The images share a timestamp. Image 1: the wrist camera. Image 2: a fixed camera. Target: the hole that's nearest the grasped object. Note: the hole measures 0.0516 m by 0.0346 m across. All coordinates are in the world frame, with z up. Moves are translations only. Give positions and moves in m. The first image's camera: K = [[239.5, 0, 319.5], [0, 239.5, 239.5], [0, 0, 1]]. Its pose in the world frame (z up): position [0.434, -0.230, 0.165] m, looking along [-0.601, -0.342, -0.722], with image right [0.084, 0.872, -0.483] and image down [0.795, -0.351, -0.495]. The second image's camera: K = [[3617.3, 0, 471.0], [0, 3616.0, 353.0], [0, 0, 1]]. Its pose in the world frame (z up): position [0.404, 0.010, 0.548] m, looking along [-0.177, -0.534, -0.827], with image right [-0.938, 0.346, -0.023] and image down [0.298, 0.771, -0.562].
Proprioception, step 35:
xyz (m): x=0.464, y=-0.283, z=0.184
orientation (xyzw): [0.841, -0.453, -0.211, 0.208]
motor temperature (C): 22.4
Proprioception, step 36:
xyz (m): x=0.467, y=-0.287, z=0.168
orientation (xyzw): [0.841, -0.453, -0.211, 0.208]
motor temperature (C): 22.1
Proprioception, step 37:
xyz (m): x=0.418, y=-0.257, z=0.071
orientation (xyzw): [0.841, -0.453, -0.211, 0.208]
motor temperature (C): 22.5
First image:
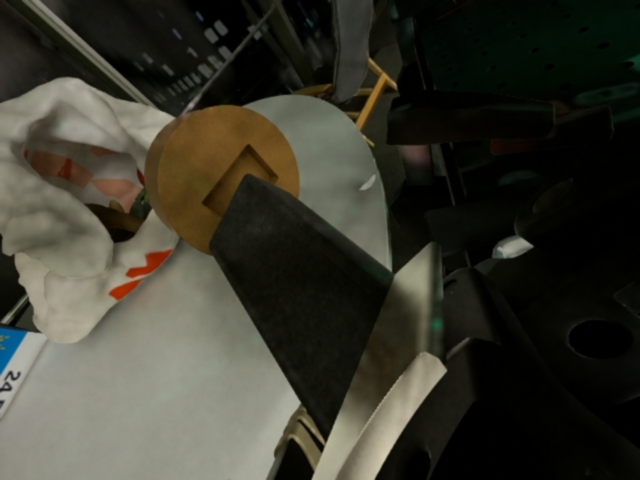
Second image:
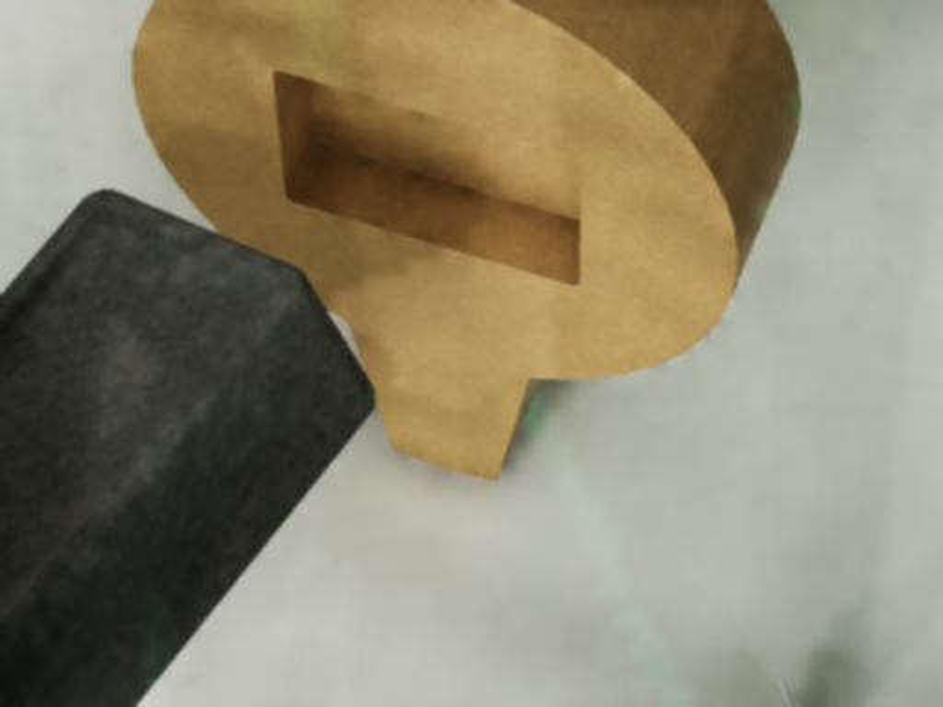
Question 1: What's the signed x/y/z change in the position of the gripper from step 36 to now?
x=-0.049, y=0.030, z=-0.097
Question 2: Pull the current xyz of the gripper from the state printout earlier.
x=0.418, y=-0.257, z=0.071
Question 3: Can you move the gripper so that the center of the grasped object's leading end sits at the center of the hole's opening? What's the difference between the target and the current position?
x=-0.035, y=-0.011, z=-0.003
